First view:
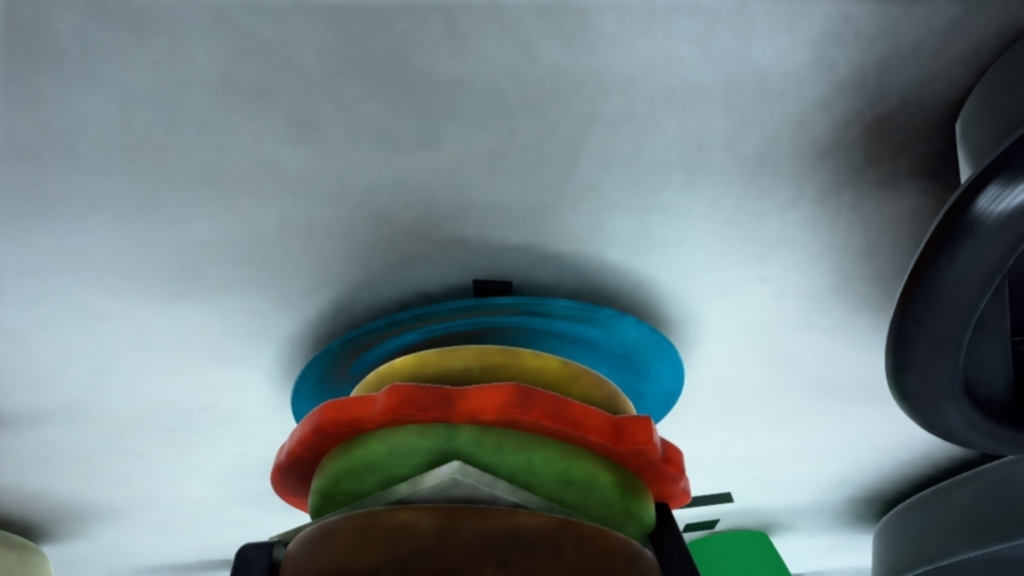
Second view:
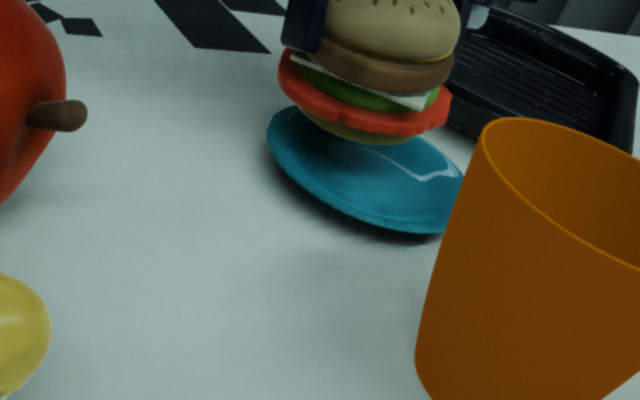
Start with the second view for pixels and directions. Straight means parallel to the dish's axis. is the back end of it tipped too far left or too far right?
left
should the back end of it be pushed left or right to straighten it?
right
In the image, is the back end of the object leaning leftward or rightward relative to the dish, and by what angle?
Leftward, 5°
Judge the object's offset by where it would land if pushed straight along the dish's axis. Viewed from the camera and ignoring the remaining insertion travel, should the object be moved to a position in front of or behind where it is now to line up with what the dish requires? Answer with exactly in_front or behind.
in_front
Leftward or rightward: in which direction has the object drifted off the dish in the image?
Leftward
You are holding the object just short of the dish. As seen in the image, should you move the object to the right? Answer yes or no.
Yes
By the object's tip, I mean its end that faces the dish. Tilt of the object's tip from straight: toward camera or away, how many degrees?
Away, 4°
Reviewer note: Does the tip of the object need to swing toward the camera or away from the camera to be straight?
The tip needs to swing 4° toward the camera.
